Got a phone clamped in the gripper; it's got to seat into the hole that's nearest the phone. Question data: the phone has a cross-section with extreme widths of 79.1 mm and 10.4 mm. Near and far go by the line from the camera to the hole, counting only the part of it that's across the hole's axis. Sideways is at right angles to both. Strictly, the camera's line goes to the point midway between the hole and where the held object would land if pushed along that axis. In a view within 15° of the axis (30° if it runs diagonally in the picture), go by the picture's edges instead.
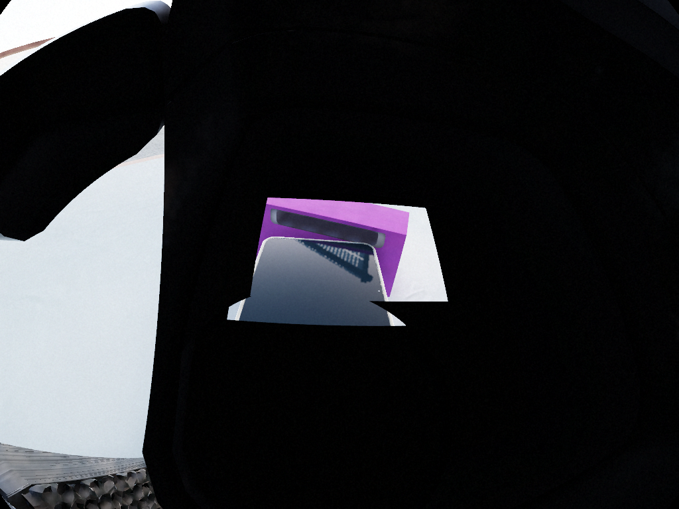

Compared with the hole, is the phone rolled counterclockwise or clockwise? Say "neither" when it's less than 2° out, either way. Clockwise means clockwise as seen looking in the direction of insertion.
neither
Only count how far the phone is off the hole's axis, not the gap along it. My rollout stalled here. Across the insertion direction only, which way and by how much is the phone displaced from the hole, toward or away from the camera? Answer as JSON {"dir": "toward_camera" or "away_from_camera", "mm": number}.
{"dir": "away_from_camera", "mm": 6.7}
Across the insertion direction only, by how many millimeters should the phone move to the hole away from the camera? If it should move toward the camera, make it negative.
-6.7 mm
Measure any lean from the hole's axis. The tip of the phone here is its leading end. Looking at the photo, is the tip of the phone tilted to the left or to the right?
To the left.
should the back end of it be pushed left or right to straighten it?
left
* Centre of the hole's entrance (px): (324, 227)
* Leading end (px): (319, 244)
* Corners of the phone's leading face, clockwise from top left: (270, 235), (368, 242), (366, 253), (270, 247)
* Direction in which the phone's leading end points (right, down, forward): [-0.03, -0.54, 0.84]
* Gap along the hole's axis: 12.8 mm
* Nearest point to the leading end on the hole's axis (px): (319, 235)
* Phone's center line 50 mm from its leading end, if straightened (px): (291, 284)
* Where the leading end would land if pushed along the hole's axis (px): (324, 237)
